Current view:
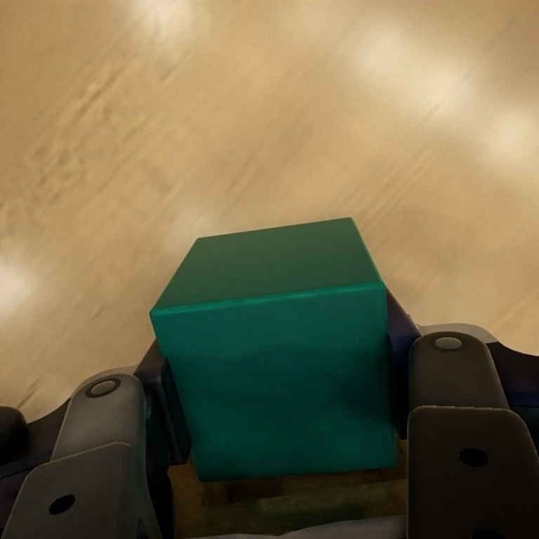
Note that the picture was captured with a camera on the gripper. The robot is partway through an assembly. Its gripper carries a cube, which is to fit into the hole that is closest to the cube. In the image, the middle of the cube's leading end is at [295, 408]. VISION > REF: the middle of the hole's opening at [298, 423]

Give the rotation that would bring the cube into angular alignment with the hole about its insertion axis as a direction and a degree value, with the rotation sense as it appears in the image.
anticlockwise 6 deg
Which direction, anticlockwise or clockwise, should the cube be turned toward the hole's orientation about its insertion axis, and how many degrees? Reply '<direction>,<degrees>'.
anticlockwise,6
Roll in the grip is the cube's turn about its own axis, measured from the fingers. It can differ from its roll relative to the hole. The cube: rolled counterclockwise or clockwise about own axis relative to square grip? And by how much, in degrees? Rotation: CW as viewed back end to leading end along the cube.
Clockwise, 2°
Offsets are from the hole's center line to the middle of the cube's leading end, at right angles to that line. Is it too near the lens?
No
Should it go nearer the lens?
Yes
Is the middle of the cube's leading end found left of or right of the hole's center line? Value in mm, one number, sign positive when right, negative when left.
-0.2
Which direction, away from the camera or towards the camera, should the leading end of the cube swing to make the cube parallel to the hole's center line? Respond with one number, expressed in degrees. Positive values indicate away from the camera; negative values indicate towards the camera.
-6
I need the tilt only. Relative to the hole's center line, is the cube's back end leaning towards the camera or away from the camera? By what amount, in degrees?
Towards, 6°
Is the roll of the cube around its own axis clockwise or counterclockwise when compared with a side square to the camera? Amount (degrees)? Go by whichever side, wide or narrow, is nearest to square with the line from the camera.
Clockwise, 6°
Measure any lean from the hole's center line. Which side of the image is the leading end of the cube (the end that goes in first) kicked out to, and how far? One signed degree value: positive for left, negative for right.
-2°
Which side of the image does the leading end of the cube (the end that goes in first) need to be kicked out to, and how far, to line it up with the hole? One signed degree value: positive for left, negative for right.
2°
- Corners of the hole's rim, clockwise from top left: [218, 387], [363, 368], [417, 478], [200, 506]
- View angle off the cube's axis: 50°
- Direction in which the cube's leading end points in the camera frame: [0.15, 0.92, 0.37]
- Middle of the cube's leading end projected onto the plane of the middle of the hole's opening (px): [296, 419]
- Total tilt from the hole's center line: 6°
